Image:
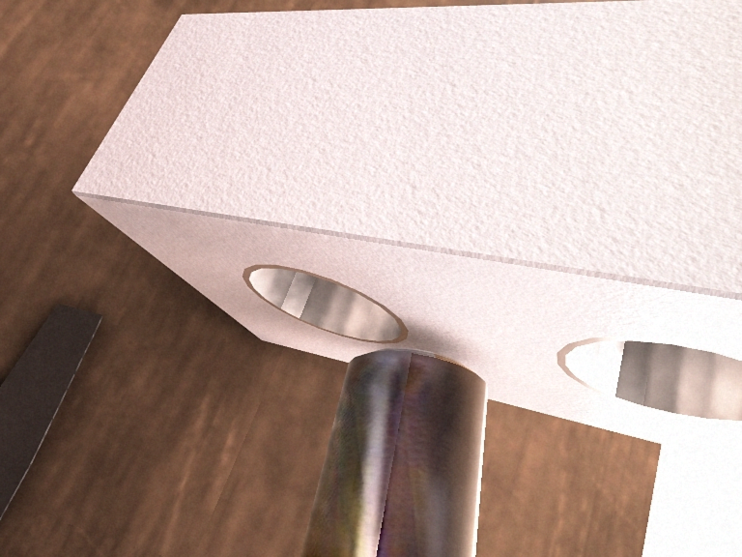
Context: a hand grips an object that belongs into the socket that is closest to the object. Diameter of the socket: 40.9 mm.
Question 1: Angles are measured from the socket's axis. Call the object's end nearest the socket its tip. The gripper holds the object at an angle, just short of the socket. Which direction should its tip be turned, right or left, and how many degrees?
Right, 7 degrees

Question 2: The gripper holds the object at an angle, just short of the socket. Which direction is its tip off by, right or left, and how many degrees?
Left, 7 degrees

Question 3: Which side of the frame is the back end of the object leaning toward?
Right

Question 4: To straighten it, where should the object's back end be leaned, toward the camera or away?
It should be leaned away from the camera.

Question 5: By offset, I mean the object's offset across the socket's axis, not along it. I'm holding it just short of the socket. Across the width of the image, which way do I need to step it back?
To the left.

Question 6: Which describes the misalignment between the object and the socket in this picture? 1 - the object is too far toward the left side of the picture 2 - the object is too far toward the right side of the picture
2
